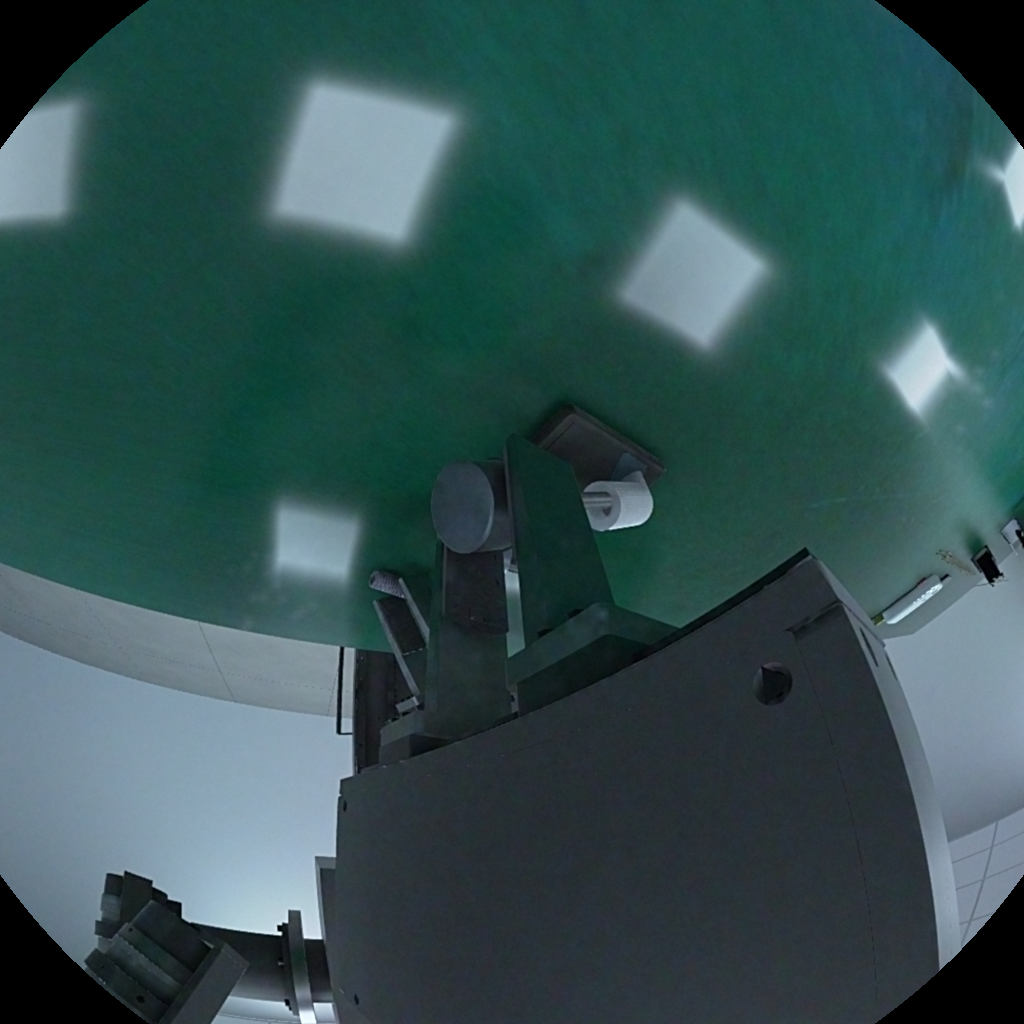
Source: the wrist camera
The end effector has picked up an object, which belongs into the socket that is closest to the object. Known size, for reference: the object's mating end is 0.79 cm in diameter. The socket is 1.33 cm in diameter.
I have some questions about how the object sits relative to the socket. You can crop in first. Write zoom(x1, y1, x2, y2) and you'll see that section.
zoom(570, 440, 670, 540)
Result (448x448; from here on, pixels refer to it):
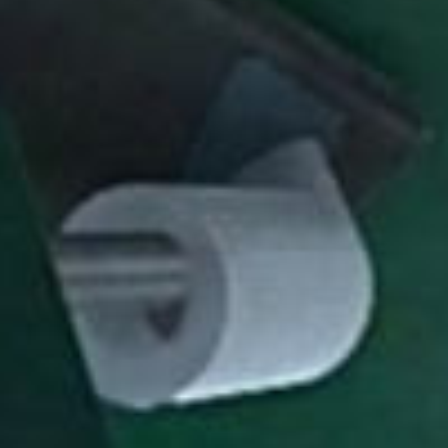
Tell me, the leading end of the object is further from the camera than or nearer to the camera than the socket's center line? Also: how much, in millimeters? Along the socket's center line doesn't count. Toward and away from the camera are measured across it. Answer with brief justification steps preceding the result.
Leading end at (155, 268), socket at (133, 295)
Gap along the axis ≈ 0.4 mm
Pushed straight in, it lands at (157, 268)
Its miss has a component of 25.7 px nearer to the camera
Scale that way ≈ 8.08 px/mm
Offset = 25.7 / 8.08 = 3.2 mm
Final answer: nearer, 3.2 mm
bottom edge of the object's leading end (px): (157, 306)
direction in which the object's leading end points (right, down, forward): [0.66, -0.04, 0.75]
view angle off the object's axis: 29°
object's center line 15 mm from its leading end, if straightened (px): (81, 271)
